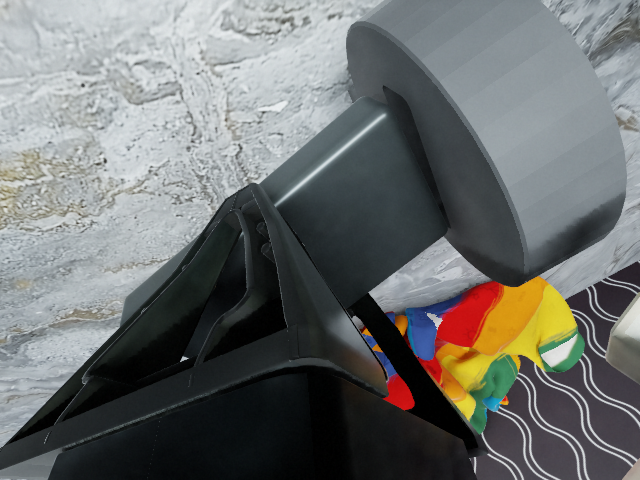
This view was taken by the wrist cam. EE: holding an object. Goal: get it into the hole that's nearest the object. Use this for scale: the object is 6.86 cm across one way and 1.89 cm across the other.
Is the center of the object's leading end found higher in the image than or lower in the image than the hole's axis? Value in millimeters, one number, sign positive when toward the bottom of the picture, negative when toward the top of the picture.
-0.4
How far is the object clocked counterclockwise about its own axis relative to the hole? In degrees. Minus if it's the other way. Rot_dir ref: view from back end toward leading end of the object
+1
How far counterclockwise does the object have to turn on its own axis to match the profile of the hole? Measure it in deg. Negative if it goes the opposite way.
-1
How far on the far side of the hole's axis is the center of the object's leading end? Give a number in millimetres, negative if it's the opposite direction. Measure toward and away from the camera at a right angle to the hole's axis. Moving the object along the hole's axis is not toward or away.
-5.9
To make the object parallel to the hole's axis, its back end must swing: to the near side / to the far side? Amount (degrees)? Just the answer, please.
1° to the far side
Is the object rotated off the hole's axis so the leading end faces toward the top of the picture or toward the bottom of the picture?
Up
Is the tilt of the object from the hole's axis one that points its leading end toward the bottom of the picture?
No
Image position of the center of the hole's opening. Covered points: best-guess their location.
(420, 166)
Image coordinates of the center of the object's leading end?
(414, 169)
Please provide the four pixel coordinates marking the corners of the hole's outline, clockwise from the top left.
(379, 82), (407, 99), (452, 231), (429, 207)
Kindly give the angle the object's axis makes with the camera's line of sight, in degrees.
76
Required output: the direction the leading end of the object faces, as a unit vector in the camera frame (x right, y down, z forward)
[0.78, -0.62, -0.12]
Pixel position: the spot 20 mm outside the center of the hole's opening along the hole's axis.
(378, 194)
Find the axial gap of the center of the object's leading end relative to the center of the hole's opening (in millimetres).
3.8
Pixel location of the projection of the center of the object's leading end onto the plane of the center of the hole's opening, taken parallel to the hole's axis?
(423, 164)
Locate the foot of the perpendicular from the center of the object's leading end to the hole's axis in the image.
(412, 172)
